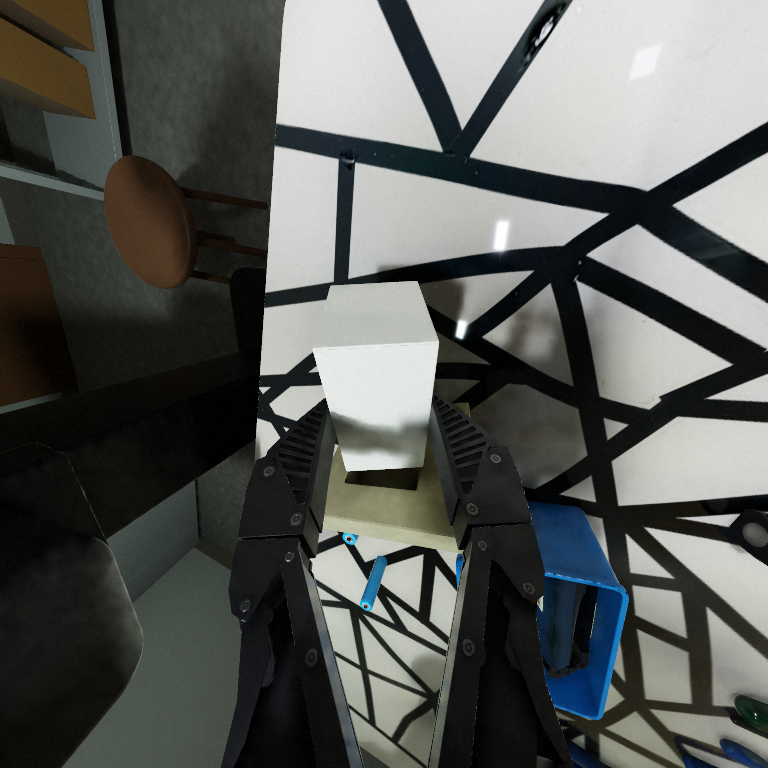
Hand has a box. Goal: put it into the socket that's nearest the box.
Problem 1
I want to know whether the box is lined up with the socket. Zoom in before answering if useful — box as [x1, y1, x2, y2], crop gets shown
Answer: [250, 230, 540, 520]
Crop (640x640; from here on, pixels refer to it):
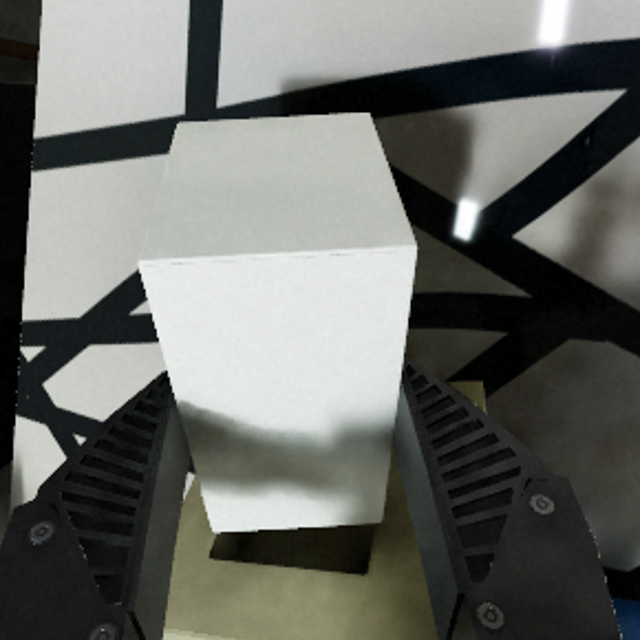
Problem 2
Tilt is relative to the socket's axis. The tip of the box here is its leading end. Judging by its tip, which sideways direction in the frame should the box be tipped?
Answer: Right
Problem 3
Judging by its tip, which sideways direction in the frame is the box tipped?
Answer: Left
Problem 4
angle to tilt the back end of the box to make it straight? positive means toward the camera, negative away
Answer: -9°
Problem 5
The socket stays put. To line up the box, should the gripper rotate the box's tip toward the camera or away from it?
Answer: Rotate the tip 9° toward the camera.
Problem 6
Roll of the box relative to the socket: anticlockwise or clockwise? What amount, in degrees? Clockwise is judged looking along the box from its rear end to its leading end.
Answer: Anticlockwise, 16 degrees
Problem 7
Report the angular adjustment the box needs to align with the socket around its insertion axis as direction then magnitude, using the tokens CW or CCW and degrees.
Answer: CW 16
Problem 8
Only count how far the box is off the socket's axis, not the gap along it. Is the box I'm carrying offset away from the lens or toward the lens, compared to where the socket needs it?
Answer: It's offset away from the lens.
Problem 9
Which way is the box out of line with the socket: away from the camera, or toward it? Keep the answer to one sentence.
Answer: It is out of line away from the camera.
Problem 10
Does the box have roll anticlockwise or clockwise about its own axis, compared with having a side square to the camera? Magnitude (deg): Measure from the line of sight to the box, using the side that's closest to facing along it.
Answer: Clockwise, 1 degree
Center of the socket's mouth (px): (307, 478)
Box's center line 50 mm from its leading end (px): (287, 348)
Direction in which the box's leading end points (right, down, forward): [0.04, 0.73, 0.68]
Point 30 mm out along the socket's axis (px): (287, 428)
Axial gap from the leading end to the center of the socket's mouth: 20 mm
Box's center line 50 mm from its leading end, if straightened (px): (255, 343)
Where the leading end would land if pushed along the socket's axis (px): (306, 473)
